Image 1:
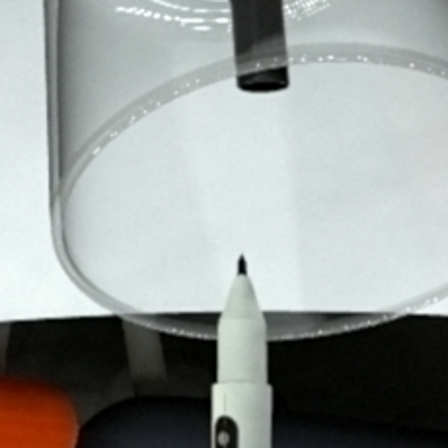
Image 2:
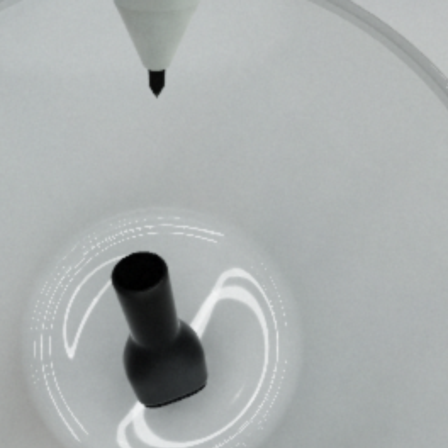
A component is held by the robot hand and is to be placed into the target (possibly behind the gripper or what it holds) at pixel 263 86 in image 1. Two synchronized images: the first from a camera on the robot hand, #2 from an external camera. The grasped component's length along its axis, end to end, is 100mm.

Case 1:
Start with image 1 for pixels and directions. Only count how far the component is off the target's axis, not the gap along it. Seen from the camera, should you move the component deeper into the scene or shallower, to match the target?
Deeper

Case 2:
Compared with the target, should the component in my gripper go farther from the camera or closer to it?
It should go farther from the camera.
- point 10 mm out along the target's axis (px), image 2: [126, 231]
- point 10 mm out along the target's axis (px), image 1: [267, 134]
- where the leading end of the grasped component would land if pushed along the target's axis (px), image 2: [187, 276]
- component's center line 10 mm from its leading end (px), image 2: [156, 27]
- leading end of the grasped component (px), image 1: [241, 252]
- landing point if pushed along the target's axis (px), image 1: [229, 80]

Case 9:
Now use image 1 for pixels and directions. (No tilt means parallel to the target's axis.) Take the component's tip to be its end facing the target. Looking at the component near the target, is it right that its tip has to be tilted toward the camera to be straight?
Yes
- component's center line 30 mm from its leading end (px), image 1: [242, 408]
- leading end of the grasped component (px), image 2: [156, 98]
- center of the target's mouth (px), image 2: [138, 271]
